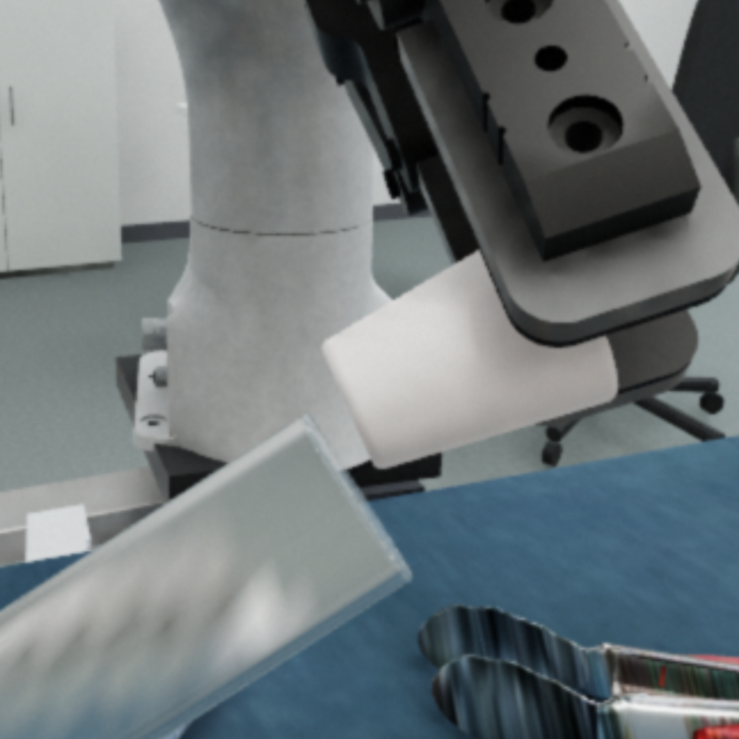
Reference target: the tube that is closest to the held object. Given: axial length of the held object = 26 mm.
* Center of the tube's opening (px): (359, 492)
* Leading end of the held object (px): (347, 407)
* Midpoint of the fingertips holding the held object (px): (596, 297)
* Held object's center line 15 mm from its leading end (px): (474, 351)
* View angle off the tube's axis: 88.8°
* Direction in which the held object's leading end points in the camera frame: [-0.91, 0.41, 0.06]
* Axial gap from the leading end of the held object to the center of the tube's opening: 4 mm
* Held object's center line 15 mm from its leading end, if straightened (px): (462, 332)
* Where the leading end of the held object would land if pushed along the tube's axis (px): (316, 426)

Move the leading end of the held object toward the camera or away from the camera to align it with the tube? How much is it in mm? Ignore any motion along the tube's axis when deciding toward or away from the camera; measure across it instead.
Unclear from this view: somewhere between 17 mm toward and 7 mm away. A closer look or another angle would help.

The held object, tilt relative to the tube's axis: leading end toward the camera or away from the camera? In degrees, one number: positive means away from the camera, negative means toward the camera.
+1.1

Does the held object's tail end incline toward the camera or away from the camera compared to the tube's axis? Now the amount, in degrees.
Toward, 1.1°

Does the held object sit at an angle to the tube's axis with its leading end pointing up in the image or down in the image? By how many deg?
Up, 9.0°

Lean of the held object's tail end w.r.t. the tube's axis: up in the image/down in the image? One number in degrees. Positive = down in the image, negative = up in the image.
+9.0

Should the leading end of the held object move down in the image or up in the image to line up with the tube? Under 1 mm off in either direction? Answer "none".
Down

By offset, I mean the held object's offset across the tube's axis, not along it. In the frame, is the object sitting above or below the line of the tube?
Above
